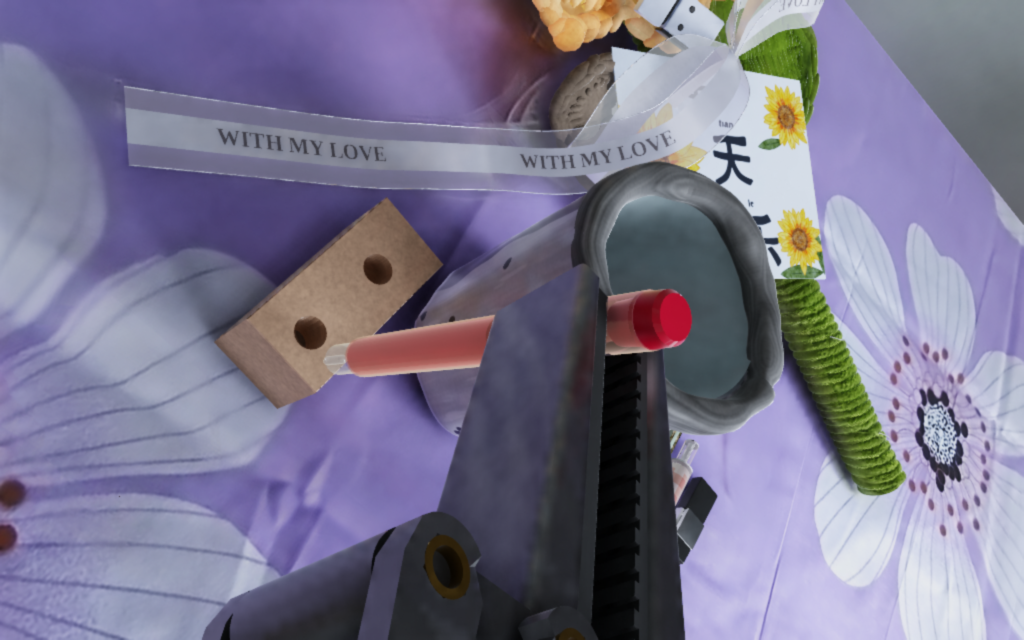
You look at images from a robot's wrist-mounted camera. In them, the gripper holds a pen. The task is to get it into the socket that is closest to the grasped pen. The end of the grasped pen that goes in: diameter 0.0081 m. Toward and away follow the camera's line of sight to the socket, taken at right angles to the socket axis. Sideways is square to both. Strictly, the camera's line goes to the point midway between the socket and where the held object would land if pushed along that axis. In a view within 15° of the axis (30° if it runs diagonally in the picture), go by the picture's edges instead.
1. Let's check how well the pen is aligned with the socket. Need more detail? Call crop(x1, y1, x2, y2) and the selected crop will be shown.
crop(240, 280, 400, 440)
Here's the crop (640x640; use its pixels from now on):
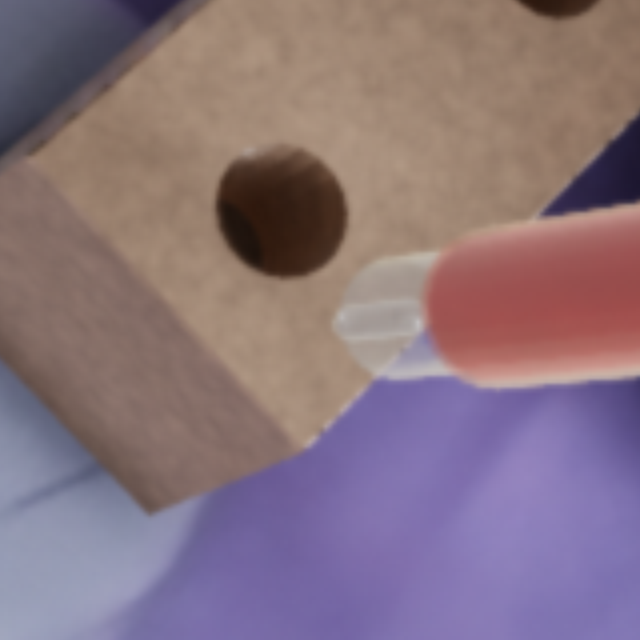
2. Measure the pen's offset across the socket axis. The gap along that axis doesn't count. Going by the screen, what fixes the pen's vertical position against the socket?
Bring it higher
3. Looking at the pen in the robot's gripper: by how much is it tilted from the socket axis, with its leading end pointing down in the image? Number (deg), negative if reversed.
-8
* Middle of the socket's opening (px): (282, 210)
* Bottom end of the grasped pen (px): (342, 324)
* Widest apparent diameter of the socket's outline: 139 px
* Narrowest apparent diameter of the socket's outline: 127 px
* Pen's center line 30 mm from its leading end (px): (567, 295)
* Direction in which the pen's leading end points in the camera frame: [-0.63, 0.10, 0.77]
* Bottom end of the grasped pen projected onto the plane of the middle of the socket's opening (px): (328, 331)
